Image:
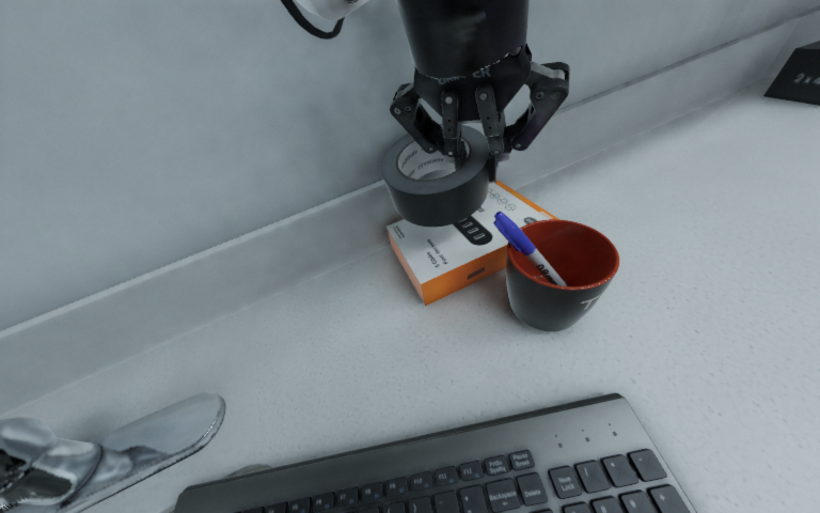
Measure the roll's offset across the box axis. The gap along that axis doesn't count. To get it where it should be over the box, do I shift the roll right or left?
right
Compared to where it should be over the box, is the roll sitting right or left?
left
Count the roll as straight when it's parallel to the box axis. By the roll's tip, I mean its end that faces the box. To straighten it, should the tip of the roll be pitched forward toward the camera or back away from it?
The tip should be pitched forward toward the camera.
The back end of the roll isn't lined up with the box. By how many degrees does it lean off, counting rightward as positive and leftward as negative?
-2°
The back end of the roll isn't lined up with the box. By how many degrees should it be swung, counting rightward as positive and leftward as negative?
+2°
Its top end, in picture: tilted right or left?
left
